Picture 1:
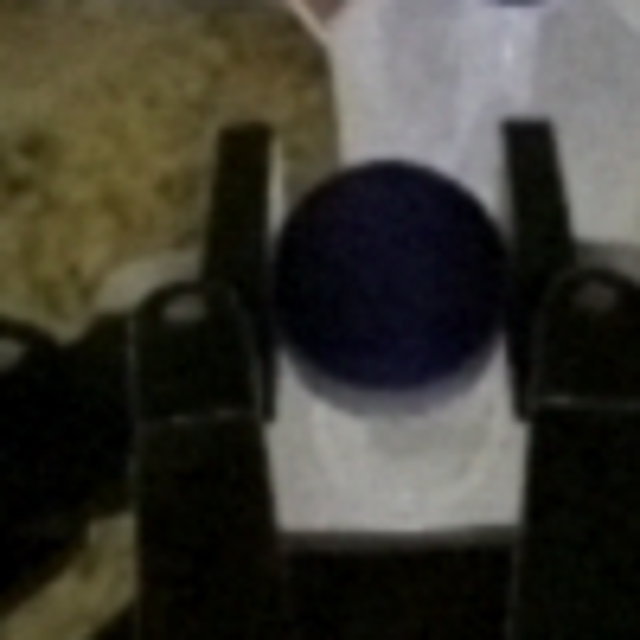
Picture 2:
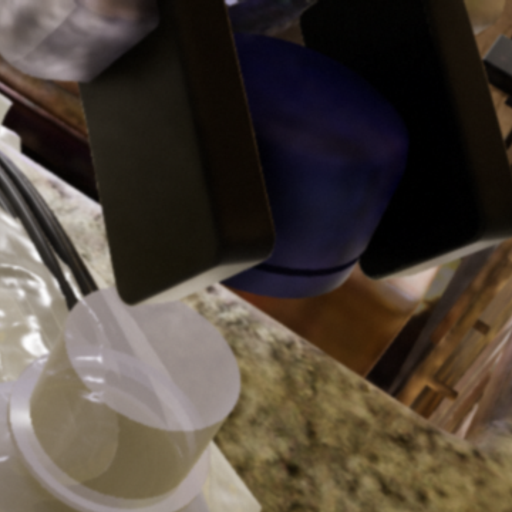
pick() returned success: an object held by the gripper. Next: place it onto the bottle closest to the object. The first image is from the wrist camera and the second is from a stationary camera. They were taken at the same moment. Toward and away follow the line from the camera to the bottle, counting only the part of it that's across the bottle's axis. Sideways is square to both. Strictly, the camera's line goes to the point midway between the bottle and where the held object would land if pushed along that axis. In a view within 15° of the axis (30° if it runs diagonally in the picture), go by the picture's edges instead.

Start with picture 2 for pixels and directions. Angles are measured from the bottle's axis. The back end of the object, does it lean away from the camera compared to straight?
Yes

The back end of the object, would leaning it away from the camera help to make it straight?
No

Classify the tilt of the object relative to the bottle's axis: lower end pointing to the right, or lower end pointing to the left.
right

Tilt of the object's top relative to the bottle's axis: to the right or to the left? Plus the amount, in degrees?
left, 5°

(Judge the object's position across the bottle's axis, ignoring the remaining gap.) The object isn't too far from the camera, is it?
Yes, it is.

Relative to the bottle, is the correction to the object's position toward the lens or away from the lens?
Toward the lens

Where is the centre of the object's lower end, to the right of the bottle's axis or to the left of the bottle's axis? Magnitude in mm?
right, 1.4 mm

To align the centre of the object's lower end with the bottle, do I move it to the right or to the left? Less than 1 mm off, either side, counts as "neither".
left
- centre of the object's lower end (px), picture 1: (390, 311)
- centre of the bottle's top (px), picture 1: (407, 376)
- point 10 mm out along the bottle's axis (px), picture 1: (407, 352)
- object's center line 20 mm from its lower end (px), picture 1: (387, 265)
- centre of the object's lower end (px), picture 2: (238, 219)
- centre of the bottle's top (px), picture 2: (154, 354)
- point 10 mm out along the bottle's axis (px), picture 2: (180, 305)
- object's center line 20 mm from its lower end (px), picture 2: (298, 80)
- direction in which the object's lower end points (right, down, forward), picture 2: [-0.28, 0.76, 0.59]
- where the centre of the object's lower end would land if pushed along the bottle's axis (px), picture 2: (166, 352)
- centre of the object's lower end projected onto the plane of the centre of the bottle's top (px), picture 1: (393, 377)
